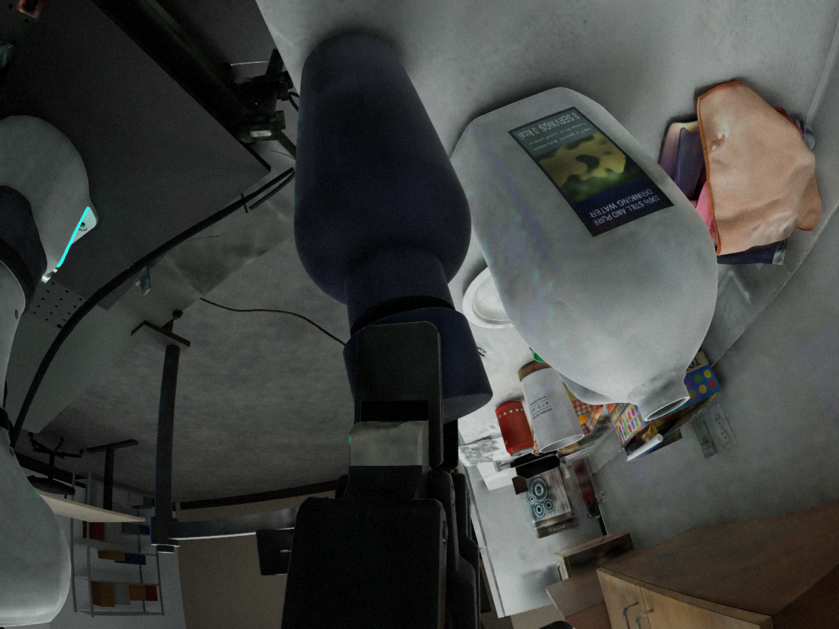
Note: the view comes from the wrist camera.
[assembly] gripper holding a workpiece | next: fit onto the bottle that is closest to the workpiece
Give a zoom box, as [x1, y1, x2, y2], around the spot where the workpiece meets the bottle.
[280, 250, 460, 430]
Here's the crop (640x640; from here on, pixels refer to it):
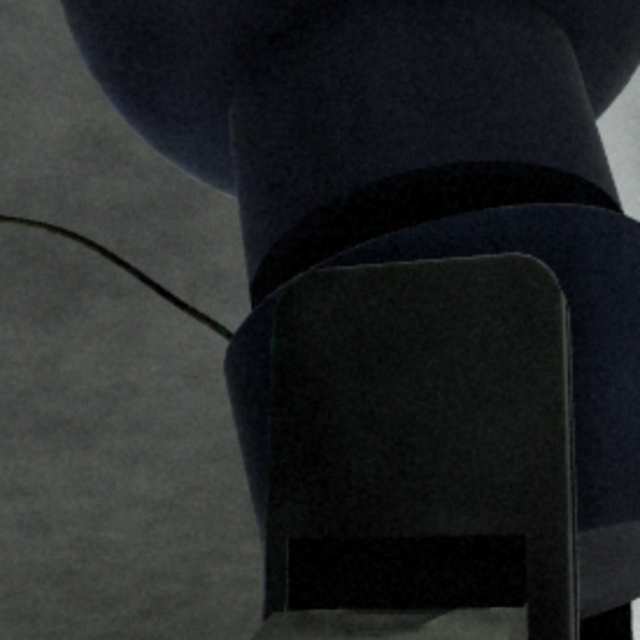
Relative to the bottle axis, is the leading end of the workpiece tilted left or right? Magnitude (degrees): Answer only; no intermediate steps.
Left, 3.3°
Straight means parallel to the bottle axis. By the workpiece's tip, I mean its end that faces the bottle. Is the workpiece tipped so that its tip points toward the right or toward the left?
Its tip points toward the left.
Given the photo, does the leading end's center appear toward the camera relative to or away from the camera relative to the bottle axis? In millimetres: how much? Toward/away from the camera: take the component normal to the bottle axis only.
Toward, 0.4 mm
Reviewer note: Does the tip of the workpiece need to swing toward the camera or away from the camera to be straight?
The tip needs to swing 7.7° away from the camera.
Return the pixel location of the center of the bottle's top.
(442, 279)
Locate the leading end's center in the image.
(446, 315)
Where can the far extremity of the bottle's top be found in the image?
(461, 368)
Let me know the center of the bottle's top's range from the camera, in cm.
13.6 cm
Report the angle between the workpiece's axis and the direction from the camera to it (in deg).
67.7°
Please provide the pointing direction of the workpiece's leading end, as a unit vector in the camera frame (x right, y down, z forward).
[-0.27, -0.87, 0.42]
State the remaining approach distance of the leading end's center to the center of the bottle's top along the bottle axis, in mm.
4.1 mm
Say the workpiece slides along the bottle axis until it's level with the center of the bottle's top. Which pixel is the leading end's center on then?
(438, 278)
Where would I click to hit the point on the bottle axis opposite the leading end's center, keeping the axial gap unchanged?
(450, 317)
